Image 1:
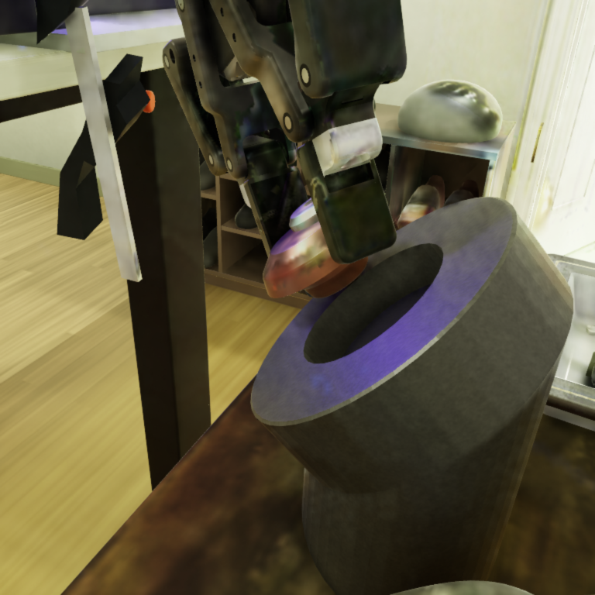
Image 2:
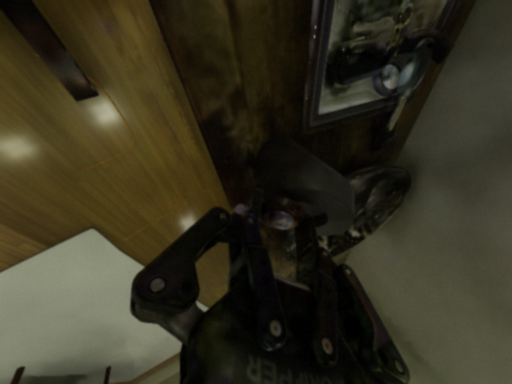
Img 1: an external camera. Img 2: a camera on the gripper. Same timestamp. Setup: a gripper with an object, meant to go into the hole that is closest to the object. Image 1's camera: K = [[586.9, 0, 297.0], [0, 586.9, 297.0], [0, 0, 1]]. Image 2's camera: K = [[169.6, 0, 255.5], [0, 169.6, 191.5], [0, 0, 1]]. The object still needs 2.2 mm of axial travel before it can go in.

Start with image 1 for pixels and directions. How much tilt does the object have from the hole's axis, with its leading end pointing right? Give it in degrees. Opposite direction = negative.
-4
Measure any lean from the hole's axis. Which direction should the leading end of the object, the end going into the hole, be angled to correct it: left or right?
right
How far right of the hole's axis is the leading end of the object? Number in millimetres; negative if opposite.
-2
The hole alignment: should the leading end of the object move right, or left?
Right
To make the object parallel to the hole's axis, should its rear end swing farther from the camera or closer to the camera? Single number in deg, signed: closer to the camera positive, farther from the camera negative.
-2
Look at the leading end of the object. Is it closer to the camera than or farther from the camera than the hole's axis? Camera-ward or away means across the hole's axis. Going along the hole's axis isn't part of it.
Farther
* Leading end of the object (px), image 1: [341, 278]
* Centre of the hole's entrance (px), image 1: [369, 301]
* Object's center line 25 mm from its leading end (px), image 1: [300, 222]
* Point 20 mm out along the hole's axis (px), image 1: [328, 252]
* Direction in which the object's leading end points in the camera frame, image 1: [0.58, 0.76, 0.29]
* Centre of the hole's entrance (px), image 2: [301, 215]
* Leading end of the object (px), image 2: [280, 201]
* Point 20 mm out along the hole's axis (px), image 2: [297, 233]
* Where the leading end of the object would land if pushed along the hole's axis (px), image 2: [280, 199]
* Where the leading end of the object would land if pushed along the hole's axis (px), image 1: [345, 282]
